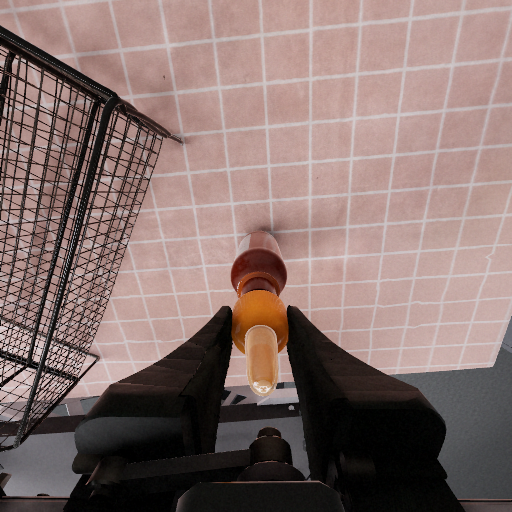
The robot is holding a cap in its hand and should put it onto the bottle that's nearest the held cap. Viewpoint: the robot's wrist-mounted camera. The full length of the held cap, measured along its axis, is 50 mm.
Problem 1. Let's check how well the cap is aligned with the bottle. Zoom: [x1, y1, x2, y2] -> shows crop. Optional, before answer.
[120, 280, 320, 480]
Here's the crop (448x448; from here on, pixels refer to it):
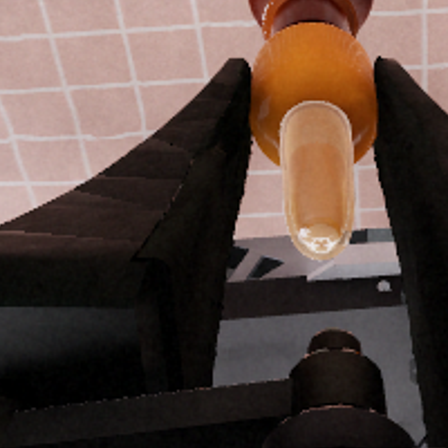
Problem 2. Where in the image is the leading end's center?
[312, 77]
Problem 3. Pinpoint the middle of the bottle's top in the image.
[311, 57]
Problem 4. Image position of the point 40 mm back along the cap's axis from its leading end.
[314, 195]
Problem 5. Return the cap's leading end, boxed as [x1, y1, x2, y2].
[252, 21, 372, 129]
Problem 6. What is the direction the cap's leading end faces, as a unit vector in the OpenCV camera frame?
[0.01, -0.25, 0.97]
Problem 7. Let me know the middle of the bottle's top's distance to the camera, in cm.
13.2 cm
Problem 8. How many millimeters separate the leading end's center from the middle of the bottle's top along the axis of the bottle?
10.0 mm
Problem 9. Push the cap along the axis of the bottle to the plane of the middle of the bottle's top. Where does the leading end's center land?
[312, 57]
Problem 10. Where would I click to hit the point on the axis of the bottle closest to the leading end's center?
[311, 77]
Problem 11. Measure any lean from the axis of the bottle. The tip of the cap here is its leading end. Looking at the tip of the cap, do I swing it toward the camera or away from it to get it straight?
Toward
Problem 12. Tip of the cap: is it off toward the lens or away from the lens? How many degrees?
Away from the lens, 4°
